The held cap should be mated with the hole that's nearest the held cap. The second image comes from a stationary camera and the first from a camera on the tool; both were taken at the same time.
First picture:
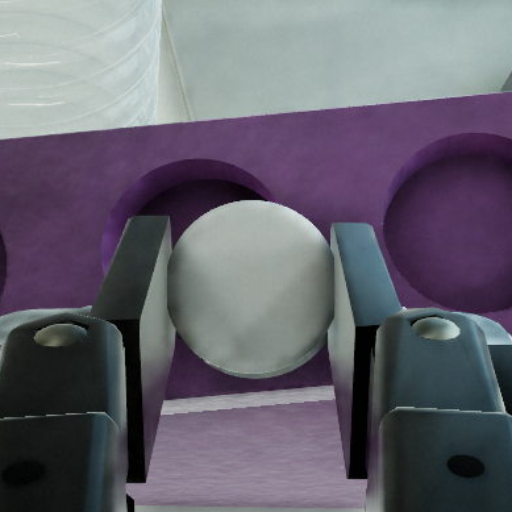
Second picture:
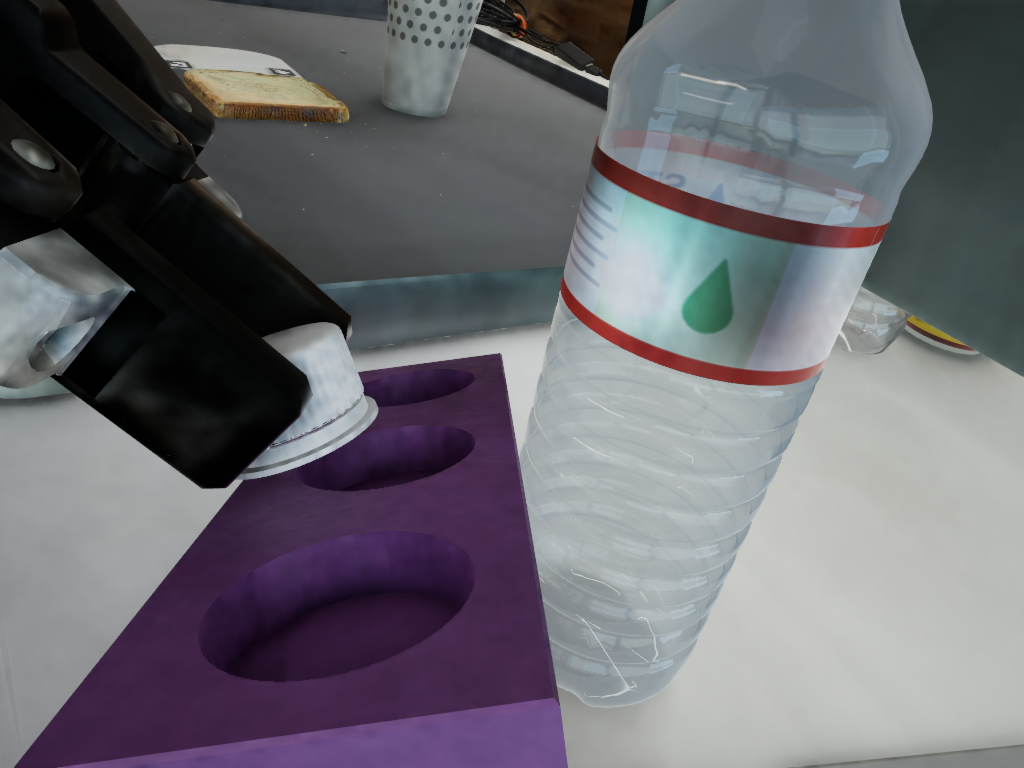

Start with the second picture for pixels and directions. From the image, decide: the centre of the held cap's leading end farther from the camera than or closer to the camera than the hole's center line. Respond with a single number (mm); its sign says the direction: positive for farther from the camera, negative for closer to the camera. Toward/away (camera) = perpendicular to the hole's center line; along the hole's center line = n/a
-8.4
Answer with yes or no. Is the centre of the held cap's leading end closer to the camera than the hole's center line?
yes
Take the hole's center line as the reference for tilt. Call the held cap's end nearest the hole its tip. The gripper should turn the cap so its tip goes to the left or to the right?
So the tip goes to the left.
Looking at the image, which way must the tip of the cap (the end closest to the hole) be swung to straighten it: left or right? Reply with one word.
left
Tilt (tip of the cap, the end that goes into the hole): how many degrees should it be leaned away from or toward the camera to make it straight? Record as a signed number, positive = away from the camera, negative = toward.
-2°
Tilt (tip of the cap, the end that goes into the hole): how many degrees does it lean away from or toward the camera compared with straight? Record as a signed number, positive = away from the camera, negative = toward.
2°
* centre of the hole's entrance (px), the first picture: [194, 247]
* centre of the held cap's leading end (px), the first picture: [256, 294]
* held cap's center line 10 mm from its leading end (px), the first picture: [254, 289]
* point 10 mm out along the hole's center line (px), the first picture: [182, 229]
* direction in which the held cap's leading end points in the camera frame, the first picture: [-0.06, 0.05, 1.00]
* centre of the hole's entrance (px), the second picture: [387, 454]
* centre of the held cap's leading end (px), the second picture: [301, 439]
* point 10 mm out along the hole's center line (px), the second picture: [378, 403]
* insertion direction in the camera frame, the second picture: [0.12, 0.96, 0.25]
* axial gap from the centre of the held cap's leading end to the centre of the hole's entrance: 8.5 mm
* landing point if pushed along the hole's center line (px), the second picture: [311, 486]
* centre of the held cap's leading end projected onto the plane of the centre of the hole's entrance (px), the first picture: [263, 306]
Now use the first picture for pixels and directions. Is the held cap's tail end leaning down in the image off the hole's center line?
yes
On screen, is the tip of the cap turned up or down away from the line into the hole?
up
